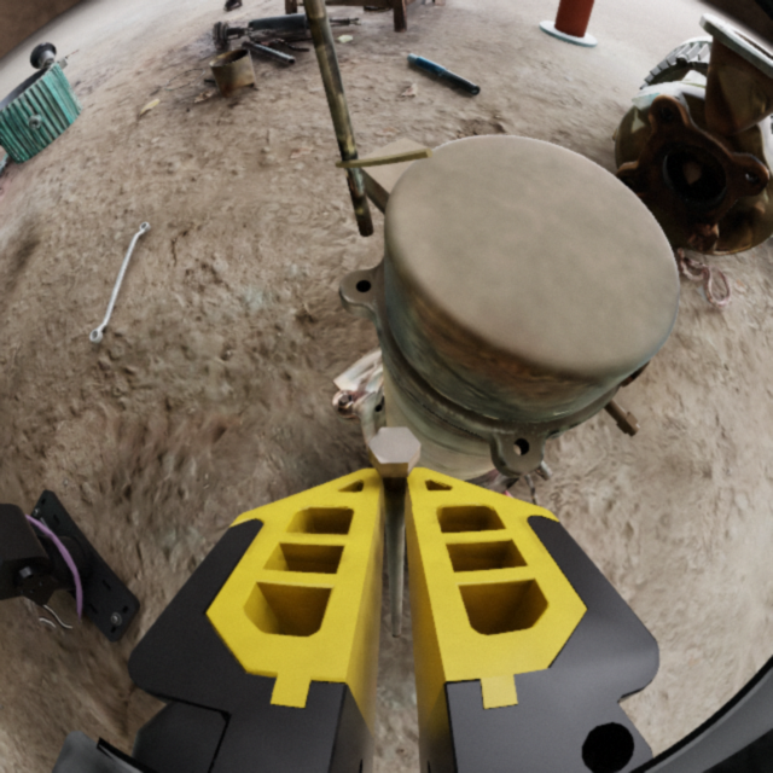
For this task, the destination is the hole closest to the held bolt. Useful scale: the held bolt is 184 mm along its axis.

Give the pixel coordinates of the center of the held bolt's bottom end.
(367, 233)
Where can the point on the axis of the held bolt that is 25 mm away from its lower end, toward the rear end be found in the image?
(353, 172)
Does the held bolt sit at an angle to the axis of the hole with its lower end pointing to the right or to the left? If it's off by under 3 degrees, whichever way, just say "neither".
Right
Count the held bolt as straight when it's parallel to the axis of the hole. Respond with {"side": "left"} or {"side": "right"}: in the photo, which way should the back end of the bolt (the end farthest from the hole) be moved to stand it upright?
{"side": "right"}
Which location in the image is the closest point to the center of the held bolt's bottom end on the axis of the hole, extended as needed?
(358, 247)
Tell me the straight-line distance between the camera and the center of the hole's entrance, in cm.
15.6 cm
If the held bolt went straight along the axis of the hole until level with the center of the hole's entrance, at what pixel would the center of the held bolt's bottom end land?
(370, 272)
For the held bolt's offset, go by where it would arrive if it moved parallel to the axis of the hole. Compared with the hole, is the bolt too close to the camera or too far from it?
Too far
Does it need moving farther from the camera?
No.
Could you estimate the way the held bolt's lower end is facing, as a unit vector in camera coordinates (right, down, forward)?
[0.13, 0.50, 0.86]
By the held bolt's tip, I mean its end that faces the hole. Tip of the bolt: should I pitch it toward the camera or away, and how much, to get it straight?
Away, 11°
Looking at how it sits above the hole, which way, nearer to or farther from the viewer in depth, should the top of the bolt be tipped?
Toward the viewer
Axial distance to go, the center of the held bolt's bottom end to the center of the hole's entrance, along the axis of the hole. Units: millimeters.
24.2 mm
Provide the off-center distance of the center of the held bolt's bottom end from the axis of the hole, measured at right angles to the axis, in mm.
7.0
